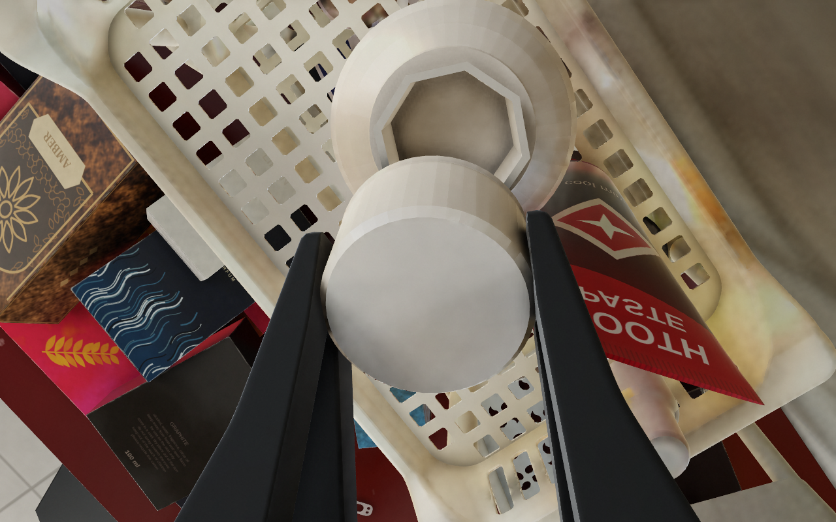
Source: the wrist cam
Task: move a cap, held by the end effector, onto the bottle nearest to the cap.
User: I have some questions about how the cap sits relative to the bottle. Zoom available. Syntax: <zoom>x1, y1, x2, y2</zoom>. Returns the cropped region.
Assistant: <zoom>130, 0, 650, 520</zoom>
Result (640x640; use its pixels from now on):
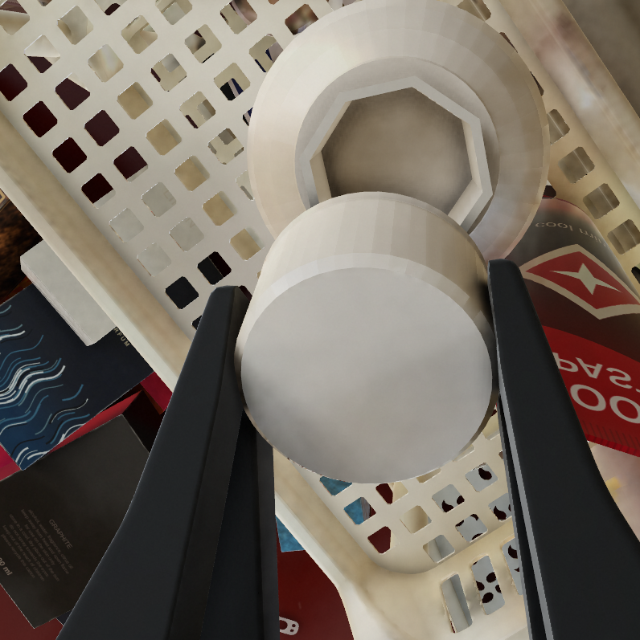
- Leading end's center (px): (374, 304)
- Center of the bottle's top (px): (395, 176)
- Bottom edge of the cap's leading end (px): (374, 403)
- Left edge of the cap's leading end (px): (258, 301)
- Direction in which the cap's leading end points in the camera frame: [0.07, -0.45, 0.89]

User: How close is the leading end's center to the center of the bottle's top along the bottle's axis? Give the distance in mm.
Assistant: Hard to tell when looking along the axis: about 2 to 15 mm. A side view would settle it.
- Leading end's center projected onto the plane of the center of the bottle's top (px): (375, 296)

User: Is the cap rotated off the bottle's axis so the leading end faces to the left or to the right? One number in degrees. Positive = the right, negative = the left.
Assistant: 1

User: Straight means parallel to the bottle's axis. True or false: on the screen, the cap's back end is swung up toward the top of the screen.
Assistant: False

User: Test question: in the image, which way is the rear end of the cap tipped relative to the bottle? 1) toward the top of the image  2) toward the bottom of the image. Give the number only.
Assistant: 2

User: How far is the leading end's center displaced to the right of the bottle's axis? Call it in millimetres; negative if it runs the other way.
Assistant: -3

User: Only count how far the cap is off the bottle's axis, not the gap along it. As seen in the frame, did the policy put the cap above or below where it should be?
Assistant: Below

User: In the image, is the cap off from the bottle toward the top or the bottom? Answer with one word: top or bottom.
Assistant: bottom
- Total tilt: 11 deg
